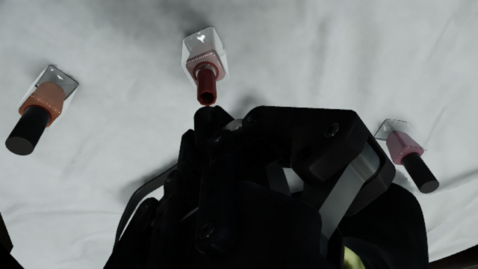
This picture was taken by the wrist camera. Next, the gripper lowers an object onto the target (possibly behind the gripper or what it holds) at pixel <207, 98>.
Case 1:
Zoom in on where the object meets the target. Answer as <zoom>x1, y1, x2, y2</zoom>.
<zoom>150, 50, 250, 150</zoom>
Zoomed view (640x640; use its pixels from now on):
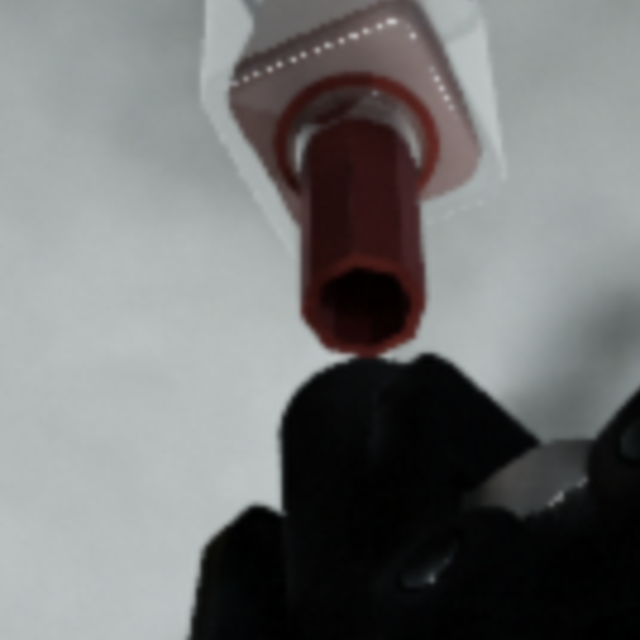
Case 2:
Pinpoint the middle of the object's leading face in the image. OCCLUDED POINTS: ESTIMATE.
x=367, y=435
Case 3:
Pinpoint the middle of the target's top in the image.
x=364, y=307
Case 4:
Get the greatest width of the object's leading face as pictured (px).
178 px
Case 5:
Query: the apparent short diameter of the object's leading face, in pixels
154 px
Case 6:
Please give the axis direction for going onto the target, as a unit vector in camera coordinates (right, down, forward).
[-0.10, -0.64, 0.76]
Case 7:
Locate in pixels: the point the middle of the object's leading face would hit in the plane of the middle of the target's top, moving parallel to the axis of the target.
x=363, y=330
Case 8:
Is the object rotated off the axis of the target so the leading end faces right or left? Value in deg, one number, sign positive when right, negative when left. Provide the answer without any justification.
-2.3
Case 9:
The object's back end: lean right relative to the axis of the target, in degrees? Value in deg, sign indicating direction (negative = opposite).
2.3
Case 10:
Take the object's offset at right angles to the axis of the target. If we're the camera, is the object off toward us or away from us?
away from us
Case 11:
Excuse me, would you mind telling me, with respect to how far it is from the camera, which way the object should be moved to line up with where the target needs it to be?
Nearer the camera
